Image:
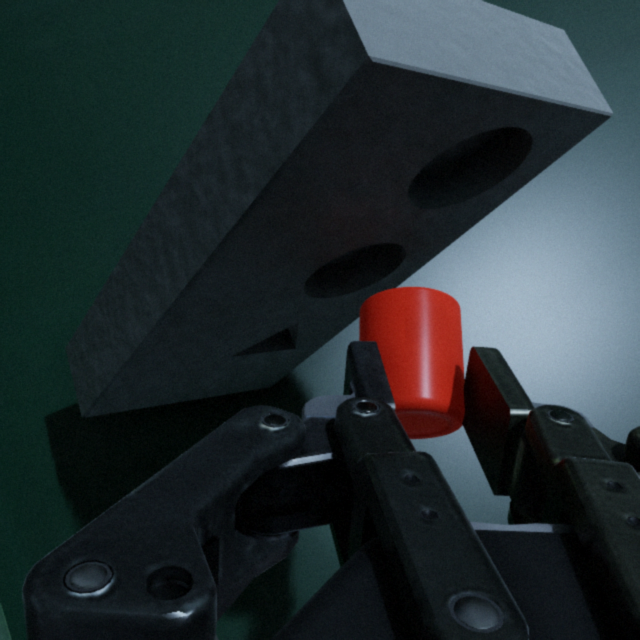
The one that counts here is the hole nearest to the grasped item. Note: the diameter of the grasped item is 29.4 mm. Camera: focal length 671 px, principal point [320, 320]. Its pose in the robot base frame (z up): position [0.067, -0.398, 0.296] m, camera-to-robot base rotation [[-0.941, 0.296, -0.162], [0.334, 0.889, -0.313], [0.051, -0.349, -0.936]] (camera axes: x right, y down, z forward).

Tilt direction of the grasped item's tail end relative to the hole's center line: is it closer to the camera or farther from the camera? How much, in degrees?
Closer, 13°
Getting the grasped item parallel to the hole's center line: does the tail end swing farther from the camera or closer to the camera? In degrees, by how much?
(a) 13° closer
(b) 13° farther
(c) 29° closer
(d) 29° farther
b
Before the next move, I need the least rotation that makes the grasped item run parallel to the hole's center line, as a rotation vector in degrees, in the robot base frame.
[-6, 0, 22]
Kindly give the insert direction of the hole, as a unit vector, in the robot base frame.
[0.00, -1.00, 0.00]
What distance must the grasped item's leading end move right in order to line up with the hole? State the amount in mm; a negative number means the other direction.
-10.8
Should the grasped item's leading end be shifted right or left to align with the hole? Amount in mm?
Left, 10.8 mm
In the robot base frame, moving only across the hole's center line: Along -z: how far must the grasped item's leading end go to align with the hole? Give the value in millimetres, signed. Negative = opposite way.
7.9
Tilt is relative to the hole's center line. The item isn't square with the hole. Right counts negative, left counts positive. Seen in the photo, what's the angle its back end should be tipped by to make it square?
-19°
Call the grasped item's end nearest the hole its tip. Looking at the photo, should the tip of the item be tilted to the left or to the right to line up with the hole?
To the left.
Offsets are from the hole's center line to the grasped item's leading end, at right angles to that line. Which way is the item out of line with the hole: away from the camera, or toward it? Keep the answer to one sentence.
It is out of line toward the camera.
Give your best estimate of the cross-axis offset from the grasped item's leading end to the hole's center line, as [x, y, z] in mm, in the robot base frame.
[9.0, 0.0, -7.9]
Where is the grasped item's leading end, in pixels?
[409, 310]
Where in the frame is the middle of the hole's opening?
[355, 272]
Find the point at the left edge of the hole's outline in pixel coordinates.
[305, 293]
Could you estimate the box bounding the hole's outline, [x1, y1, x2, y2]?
[303, 243, 406, 298]
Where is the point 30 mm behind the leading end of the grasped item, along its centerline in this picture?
[411, 407]
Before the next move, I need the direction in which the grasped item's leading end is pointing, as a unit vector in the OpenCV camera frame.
[0.04, -0.89, 0.45]
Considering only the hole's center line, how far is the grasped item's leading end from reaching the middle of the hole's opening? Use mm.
19.7 mm
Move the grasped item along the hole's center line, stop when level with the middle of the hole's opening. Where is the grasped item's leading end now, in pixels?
[385, 253]
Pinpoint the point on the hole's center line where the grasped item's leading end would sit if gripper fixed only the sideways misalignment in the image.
[377, 328]
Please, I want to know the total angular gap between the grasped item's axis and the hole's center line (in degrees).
23°
